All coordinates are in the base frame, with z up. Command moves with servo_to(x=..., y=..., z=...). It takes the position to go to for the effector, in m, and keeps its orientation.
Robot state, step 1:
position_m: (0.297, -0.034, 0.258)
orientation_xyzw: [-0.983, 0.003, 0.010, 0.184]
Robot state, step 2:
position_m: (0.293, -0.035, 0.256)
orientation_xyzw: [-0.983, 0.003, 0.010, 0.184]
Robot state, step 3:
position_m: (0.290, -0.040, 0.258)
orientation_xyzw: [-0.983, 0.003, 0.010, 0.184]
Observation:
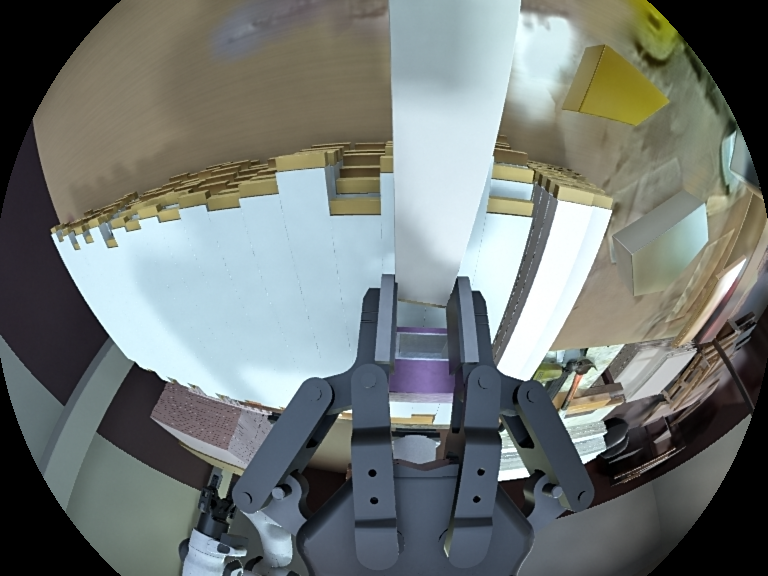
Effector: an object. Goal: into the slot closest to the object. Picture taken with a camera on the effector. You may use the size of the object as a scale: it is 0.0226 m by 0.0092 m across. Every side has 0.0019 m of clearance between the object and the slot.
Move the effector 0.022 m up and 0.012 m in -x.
servo_to(x=0.278, y=-0.040, z=0.280)
